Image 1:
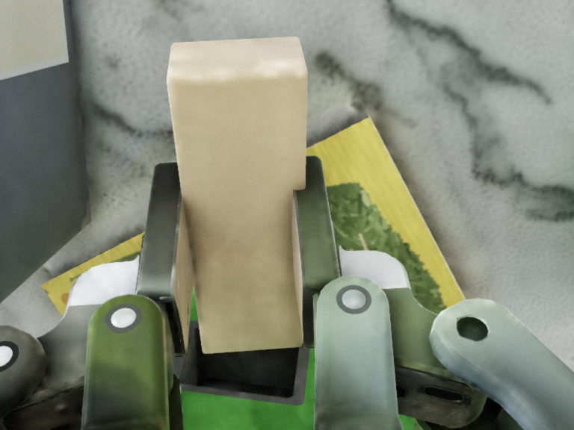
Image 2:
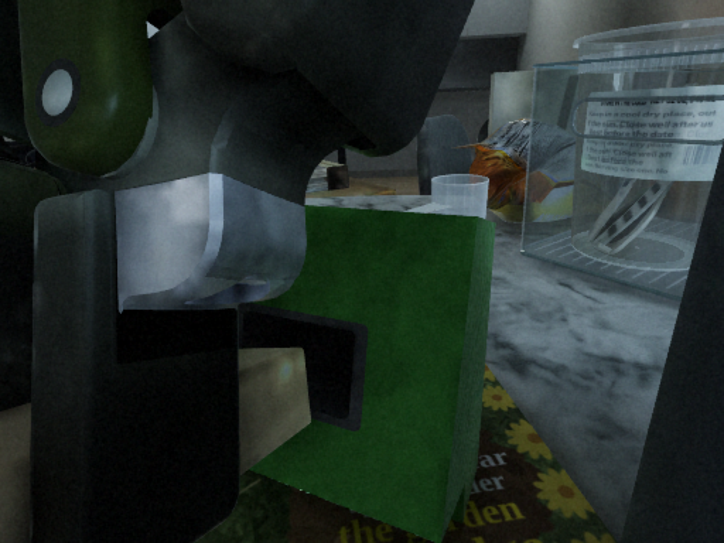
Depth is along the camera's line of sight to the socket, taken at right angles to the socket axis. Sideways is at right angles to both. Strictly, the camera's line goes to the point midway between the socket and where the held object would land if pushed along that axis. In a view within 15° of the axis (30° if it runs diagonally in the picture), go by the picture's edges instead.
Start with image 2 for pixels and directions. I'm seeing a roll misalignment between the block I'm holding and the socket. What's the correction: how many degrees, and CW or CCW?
12° CW

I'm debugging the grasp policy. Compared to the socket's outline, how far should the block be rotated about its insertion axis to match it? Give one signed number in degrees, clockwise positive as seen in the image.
12°

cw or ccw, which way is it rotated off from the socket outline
ccw

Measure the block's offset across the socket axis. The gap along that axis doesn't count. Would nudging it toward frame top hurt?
No

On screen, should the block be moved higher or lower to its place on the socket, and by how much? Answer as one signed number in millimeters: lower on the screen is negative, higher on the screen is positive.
+1.0 mm

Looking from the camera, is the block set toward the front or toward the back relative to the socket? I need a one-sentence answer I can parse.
It is set toward the back.

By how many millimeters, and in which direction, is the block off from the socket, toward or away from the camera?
3.3 mm away from the camera

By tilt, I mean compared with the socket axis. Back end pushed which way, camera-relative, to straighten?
Away from the camera.

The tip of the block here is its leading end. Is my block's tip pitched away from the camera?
Yes.
